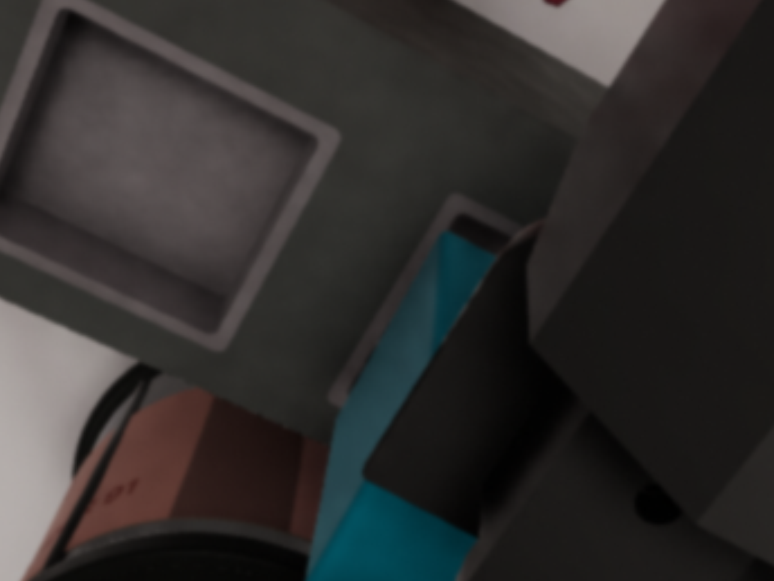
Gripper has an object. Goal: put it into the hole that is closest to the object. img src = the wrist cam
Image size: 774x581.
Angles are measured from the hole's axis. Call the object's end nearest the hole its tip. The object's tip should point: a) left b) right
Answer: a

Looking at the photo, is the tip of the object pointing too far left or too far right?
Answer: It's pointing too far right.

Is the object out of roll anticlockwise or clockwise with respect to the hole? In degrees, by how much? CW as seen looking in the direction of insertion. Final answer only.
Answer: anticlockwise, 2°

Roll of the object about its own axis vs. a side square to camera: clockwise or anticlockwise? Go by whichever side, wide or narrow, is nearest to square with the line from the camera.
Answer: clockwise

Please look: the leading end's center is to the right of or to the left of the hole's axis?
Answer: left

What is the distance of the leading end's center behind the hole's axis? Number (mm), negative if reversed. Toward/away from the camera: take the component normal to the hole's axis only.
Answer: -2.5

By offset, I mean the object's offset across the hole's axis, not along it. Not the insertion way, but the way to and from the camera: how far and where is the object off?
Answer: 2.5 mm too close to the camera

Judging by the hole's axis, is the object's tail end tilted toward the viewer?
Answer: yes

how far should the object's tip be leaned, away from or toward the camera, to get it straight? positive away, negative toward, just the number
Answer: -6°

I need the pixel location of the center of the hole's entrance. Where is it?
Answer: (508, 361)

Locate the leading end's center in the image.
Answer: (499, 385)

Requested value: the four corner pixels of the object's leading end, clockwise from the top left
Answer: (445, 225), (684, 353), (547, 529), (323, 415)

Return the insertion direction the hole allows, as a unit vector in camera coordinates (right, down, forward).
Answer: [0.02, -0.44, 0.90]

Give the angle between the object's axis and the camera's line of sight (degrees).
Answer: 33°

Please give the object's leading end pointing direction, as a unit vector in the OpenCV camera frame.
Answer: [0.09, -0.36, 0.93]

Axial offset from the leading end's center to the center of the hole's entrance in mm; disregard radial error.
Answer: 9.1 mm

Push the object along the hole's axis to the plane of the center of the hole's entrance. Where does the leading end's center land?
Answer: (494, 351)

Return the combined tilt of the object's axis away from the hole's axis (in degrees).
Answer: 7°
